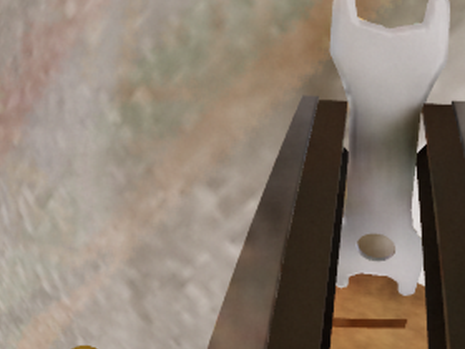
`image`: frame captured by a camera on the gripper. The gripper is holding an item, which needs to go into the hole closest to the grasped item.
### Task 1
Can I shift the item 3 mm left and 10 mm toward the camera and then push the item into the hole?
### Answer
No. Tilt the item's rear end 8 degrees toward the camera, pivoting on its leading end. Twist it 7 degrees counterclockwise, as seen from its rear end. Then make that move, and push it straight in.
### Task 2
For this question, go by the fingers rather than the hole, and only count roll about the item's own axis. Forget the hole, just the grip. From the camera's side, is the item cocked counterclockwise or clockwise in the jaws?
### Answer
clockwise
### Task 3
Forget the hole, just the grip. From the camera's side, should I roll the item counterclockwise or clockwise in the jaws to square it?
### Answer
counterclockwise
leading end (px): x=372, y=290
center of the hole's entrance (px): x=363, y=323
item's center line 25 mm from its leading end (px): x=376, y=244
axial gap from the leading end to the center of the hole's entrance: 8 mm
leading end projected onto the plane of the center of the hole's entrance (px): x=372, y=300
